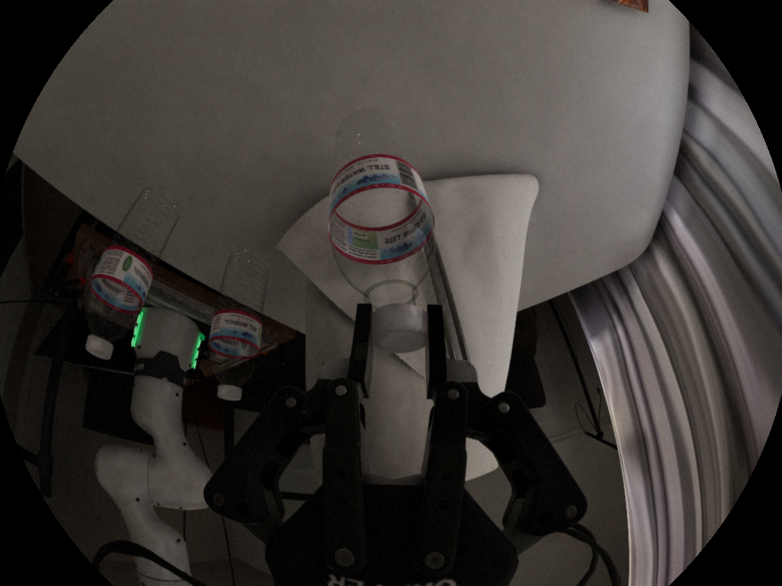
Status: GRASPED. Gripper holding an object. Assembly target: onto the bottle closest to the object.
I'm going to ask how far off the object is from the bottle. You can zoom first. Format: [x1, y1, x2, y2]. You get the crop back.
[340, 280, 460, 400]
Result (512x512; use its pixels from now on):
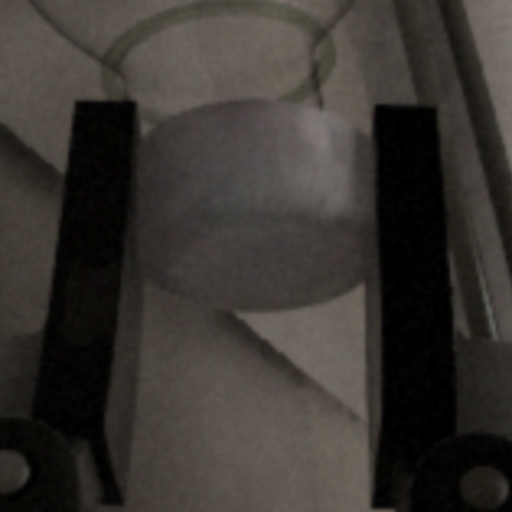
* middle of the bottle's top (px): [229, 149]
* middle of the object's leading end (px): [256, 169]
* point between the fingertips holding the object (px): [258, 162]
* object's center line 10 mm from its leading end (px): [255, 248]
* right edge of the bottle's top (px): [328, 135]
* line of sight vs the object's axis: 58 degrees
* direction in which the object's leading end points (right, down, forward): [0.03, -0.80, 0.61]
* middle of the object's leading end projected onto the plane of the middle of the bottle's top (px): [253, 149]
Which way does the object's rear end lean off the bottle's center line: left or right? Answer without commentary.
left
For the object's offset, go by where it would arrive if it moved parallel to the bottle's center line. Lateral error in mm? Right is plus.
2.6 mm
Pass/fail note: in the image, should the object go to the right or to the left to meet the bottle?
To the left
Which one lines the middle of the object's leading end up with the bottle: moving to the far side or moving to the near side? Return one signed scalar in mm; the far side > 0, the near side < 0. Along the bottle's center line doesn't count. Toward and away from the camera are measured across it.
-0.7
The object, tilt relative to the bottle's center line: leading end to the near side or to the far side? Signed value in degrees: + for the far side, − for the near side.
6
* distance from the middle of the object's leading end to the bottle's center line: 2.7 mm
